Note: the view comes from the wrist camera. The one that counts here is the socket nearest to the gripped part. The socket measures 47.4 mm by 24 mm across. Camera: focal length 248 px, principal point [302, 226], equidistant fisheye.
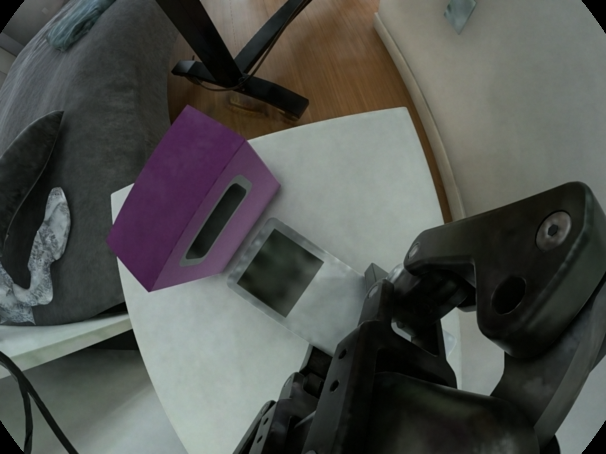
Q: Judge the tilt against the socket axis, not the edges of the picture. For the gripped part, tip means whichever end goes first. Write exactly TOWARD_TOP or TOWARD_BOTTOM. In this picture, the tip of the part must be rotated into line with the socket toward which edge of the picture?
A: TOWARD_TOP
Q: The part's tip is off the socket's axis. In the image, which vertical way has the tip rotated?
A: Down
